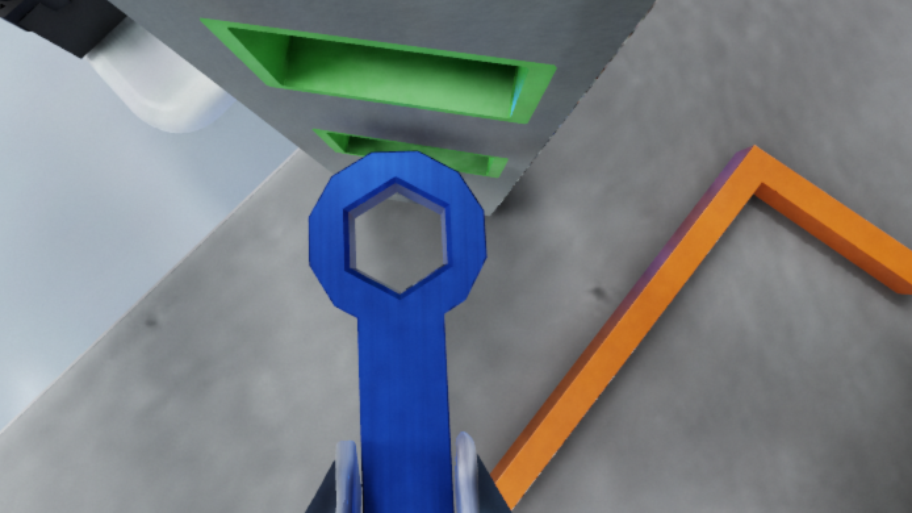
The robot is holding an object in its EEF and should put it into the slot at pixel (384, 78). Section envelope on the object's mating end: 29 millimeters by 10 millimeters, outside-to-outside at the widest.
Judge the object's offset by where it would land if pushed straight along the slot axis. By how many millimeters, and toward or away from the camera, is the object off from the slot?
21 mm away from the camera.
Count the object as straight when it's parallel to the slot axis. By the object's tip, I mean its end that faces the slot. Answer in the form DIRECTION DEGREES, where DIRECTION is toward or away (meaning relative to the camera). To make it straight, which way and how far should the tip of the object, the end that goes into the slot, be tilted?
toward 3
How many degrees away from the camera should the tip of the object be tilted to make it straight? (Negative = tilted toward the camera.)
-3°
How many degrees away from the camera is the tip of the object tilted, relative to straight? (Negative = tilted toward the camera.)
3°
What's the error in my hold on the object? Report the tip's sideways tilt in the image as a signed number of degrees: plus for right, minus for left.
-12°
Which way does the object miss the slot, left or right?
right
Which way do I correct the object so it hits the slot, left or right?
left
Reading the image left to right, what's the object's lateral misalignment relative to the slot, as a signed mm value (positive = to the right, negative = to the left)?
+4 mm
